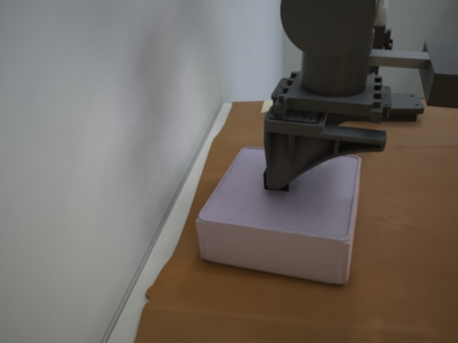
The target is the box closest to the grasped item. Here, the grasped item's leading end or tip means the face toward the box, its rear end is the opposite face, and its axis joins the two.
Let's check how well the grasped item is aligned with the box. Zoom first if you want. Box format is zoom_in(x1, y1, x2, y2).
zoom_in(120, 40, 400, 320)
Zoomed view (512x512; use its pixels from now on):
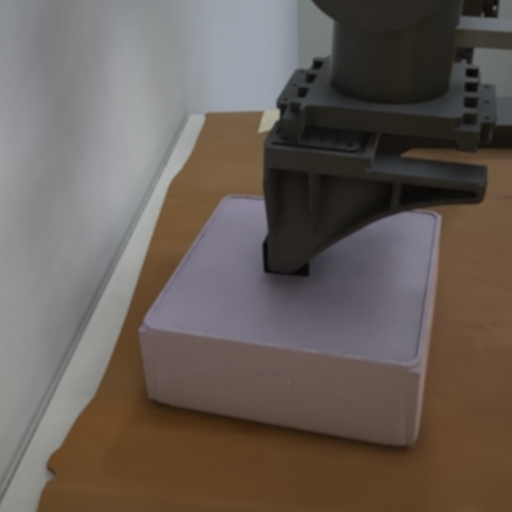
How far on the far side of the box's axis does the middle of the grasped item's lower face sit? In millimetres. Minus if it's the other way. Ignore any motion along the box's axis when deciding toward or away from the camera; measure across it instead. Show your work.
Leading end at (295, 252), box at (303, 265)
Gap along the axis ≈ 3.5 mm
Pushed straight on, it lands at (295, 257)
Its miss has a component of 7.5 px to the far side
Scale that way ≈ 0.93 px/mm
Offset = 7.5 / 0.93 = 8.1 mm
Final answer: 8.1
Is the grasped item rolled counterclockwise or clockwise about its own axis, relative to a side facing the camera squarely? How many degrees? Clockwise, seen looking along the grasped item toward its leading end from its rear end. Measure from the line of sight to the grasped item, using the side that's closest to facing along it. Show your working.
Across its leading end, its midline runs from (273, 250) to (317, 254)
Square to the camera, that would run from (272, 253) to (317, 252)
So it's rolled about 13° clockwise
Final answer: 13 degrees clockwise
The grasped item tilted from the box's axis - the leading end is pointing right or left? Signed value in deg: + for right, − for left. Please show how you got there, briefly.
Leading end at (295, 252)
10 mm back along its center line: (294, 237)
If it were straight, that would be at (294, 237)
The difference has a component of 0.2 px left
At about 1.77 px/mm, that's 0.2 / 1.77 = 0.1 mm
Its rear end leans asin(0.1 / 10) = 1° that way, so its leading end points right
Final answer: 1
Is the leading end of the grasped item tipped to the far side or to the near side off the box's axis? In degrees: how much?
0 degrees
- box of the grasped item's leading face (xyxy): [262, 229, 325, 278]
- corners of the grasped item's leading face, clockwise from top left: (282, 229), (325, 232), (309, 278), (262, 274)
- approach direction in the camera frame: [0.08, 0.86, 0.50]
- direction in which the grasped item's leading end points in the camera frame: [0.09, 0.86, 0.50]
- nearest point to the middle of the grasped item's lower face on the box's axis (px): (303, 260)
